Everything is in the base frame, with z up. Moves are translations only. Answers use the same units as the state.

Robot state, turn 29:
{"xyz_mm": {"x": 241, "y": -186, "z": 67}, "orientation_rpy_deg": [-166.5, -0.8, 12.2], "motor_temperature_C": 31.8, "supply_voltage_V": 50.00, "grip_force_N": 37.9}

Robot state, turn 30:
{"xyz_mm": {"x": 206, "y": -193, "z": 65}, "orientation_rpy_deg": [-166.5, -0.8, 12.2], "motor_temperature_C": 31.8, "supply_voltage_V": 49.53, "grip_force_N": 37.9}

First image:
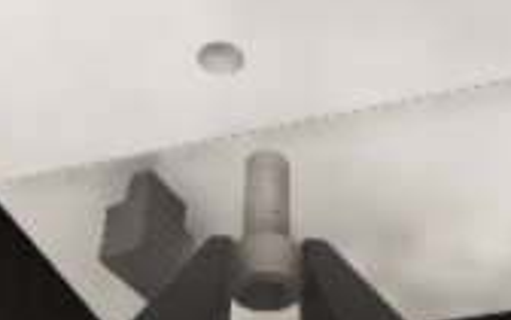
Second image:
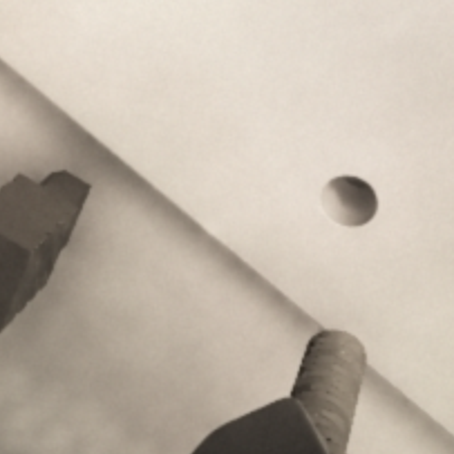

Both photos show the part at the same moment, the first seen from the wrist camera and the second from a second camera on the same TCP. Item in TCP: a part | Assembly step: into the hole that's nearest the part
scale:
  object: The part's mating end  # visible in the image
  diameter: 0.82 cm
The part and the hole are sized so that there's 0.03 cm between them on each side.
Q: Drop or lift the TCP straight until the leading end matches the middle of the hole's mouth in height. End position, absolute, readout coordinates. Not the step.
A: {"x": 206, "y": -193, "z": 40}
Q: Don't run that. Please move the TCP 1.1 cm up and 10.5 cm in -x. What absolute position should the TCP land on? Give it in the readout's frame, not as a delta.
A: {"x": 101, "y": -193, "z": 76}
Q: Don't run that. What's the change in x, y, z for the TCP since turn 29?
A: {"x": -35, "y": -7, "z": -2}
